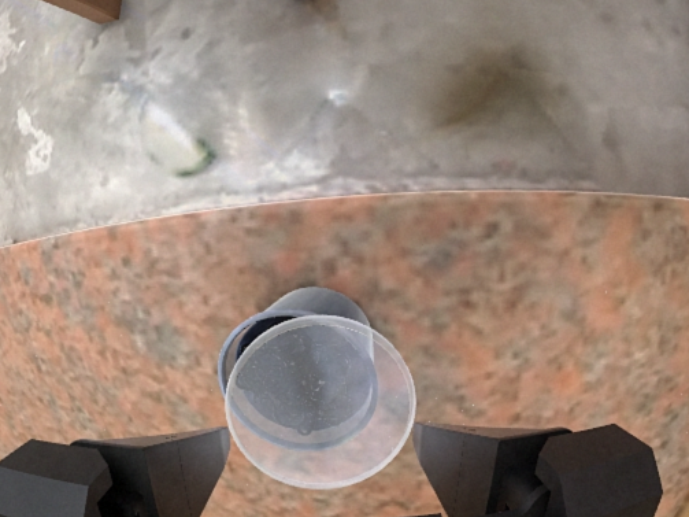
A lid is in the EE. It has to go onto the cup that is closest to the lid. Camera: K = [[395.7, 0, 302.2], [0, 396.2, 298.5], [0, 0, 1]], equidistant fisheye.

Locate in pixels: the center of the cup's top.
(293, 389)
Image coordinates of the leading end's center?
(320, 407)
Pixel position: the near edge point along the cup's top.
(321, 317)
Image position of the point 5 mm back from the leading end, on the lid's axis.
(320, 412)
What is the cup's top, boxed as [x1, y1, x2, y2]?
[217, 311, 377, 452]
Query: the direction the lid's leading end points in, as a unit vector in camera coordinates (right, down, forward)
[0.04, -0.16, 0.99]
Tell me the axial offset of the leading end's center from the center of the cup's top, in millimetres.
12.9
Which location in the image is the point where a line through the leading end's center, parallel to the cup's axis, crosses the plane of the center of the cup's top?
(325, 391)
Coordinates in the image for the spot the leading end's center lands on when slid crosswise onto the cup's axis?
(286, 404)
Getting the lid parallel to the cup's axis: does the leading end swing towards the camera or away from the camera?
towards
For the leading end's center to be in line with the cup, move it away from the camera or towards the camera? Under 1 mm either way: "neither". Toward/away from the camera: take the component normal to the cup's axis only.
away
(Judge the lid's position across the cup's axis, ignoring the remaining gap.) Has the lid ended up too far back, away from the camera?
No
